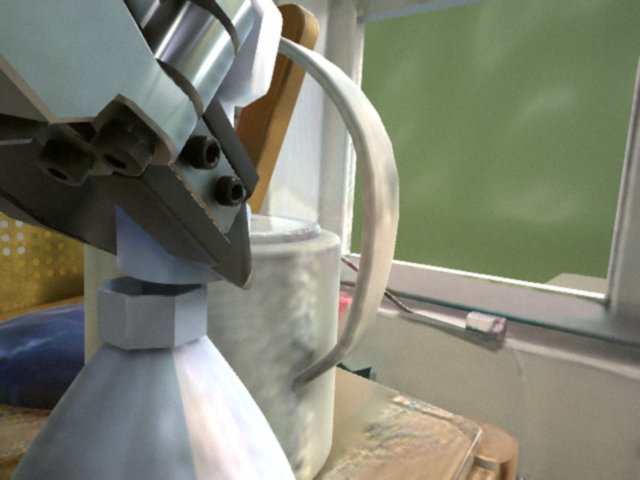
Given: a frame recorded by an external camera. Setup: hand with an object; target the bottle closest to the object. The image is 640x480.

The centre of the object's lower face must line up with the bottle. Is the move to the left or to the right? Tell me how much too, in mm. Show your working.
Lower end at [185, 261], bottle at [155, 283]
Gap along the axis ≈ 5.3 mm
Pushed straight on, it lands at [185, 281]
Its miss has a component of 29.2 px to the right
Scale that way ≈ 4.1 px/mm
Offset = 29.2 / 4.1 = 7.1 mm
=> Left, 7.1 mm
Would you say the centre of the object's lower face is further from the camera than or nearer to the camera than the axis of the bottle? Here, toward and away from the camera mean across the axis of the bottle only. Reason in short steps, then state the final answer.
Lower end at [185, 261], bottle at [155, 283]
Gap along the axis ≈ 5.3 mm
Pushed straight on, it lands at [185, 281]
Its miss has a component of 1.7 px further from the camera
Scale that way ≈ 0.92 px/mm
Offset = 1.7 / 0.92 = 1.8 mm
=> Further
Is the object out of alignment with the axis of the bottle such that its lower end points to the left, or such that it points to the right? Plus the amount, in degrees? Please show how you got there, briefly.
Lower end at [185, 261]
10 mm back along its center line: [185, 224]
If it were straight, that would be at [185, 223]
The difference has a component of 0.2 px to the left
At about 4.08 px/mm, that's 0.2 / 4.08 = 0.0 mm
Its rear end leans asin(0.0 / 10) = 0° that way
=> 0 degrees
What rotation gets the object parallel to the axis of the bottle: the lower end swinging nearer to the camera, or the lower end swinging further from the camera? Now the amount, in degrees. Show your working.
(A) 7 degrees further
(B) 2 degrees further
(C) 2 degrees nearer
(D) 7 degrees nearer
If it were straight, the object would be seen about 79° from end-on
It's seen about 72° from end-on
Its rear end leans 79 - 72 = 7° nearer to the camera, so its lower end points further from the camera
=> D
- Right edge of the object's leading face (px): [247, 261]
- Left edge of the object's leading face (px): [117, 262]
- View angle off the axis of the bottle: 76 degrees
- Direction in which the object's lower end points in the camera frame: [-0.09, 0.96, 0.26]
